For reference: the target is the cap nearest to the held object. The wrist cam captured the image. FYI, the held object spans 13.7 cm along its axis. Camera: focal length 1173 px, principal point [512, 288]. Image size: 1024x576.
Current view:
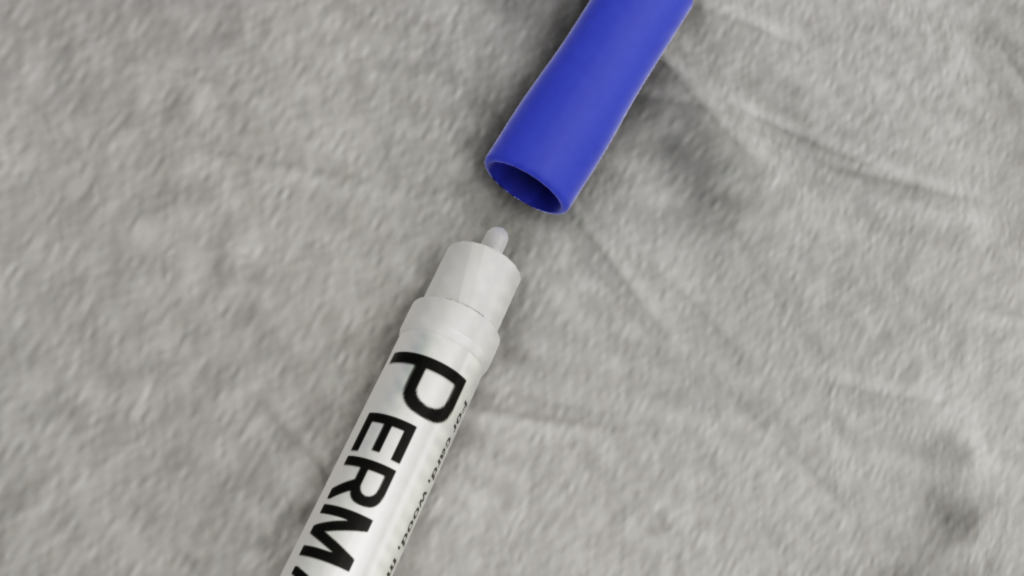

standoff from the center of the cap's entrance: 9 mm
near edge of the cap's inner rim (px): [532, 175]
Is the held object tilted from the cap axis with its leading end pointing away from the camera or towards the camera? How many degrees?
15° away
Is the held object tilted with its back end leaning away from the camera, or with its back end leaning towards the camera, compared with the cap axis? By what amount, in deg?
15° towards
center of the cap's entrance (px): [524, 187]
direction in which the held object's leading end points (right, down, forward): [0.36, -0.80, 0.48]
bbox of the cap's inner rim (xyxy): [488, 162, 561, 212]
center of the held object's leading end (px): [501, 229]
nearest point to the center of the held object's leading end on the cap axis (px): [496, 231]
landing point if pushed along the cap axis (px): [529, 184]
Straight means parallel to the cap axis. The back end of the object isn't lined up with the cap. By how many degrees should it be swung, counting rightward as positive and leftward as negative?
-6°
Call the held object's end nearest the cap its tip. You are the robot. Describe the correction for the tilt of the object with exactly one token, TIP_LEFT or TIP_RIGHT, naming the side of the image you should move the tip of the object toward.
TIP_RIGHT
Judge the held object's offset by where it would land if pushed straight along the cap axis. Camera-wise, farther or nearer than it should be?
Nearer
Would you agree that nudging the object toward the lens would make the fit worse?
Yes
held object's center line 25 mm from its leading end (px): [441, 354]
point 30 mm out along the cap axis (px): [430, 335]
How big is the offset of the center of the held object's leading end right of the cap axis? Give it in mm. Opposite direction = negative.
0
